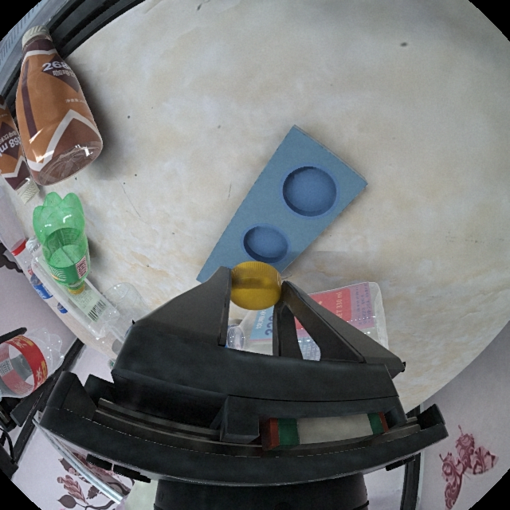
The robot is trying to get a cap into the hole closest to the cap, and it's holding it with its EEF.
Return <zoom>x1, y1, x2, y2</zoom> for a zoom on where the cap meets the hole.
<zoom>180, 150, 330, 300</zoom>
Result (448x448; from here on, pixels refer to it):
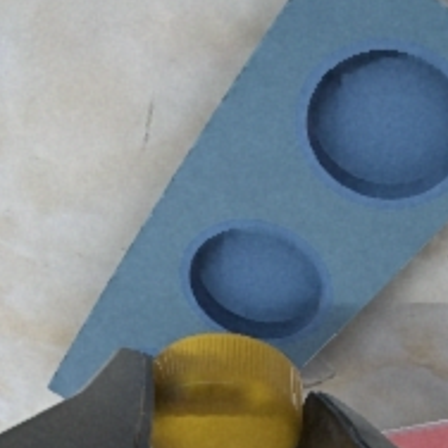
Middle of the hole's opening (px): x=254, y=286
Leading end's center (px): x=223, y=391
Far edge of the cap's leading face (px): x=206, y=439
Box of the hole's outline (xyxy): [189, 228, 322, 339]
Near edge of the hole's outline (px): x=273, y=233
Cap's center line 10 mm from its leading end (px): x=220, y=431
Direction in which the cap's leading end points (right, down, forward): [0.06, -0.64, 0.76]
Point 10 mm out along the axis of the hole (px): x=245, y=313
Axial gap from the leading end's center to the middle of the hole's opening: 36 mm
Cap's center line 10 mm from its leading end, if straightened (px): x=209, y=429
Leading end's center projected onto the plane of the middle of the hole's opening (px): x=262, y=280

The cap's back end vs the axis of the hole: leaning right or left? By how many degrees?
10.8° right

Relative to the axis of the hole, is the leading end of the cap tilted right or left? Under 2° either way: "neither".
Left

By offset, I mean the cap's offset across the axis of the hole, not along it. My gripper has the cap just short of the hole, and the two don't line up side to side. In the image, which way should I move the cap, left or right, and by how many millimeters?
Left, 1 mm

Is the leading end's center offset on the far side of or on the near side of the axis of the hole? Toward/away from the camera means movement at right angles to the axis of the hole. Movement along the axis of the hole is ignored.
Near side

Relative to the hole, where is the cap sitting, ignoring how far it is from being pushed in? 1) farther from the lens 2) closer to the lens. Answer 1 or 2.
2
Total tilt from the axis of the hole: 10.9°
